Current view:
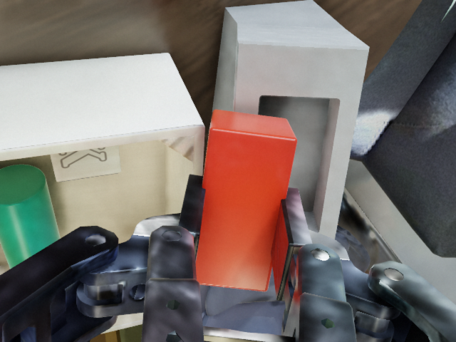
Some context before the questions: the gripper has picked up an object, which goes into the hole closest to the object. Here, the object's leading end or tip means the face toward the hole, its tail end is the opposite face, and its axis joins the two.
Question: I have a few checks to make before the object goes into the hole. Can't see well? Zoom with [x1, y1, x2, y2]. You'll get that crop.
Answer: [80, 60, 360, 340]
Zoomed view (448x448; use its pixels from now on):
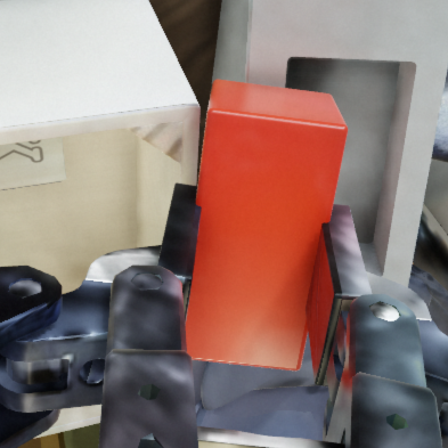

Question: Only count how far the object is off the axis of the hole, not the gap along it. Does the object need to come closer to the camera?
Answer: Yes.

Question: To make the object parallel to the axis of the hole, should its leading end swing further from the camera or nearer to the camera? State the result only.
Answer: nearer

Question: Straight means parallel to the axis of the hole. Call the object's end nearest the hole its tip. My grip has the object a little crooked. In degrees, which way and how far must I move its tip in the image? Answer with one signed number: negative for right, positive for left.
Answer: -2°

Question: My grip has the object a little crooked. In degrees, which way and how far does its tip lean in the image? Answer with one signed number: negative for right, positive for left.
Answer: 2°

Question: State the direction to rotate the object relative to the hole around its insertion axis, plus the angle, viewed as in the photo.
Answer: counterclockwise, 5°

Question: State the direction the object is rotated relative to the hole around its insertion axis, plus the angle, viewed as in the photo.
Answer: clockwise, 5°

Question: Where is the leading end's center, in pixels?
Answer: [255, 199]

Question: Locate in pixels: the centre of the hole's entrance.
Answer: [338, 175]

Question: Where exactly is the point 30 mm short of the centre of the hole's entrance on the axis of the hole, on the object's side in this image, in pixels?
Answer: [353, 235]

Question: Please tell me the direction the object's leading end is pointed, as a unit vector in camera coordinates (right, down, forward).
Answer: [0.00, -0.34, 0.94]

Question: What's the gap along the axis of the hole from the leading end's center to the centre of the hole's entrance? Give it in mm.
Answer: 3.2 mm

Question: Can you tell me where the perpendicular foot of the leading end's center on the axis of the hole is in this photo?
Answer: [340, 180]

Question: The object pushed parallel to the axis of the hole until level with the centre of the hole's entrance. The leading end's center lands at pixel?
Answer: [255, 193]

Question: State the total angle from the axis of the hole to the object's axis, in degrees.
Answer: 6
